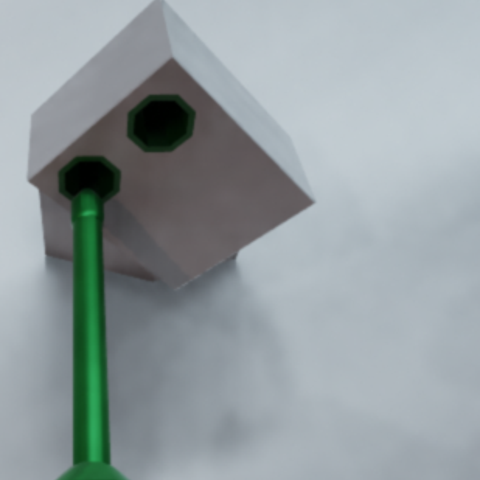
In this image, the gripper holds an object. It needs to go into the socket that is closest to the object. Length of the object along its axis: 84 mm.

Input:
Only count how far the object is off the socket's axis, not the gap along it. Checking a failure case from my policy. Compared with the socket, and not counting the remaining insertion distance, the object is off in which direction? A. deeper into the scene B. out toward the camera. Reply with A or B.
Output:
A
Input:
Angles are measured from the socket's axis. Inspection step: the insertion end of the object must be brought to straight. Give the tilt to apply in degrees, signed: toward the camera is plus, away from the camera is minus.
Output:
-5°
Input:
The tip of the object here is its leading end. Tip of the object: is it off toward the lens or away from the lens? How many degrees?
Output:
Toward the lens, 5°
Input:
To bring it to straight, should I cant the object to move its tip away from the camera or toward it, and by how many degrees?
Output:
Tip away from the camera, 5°
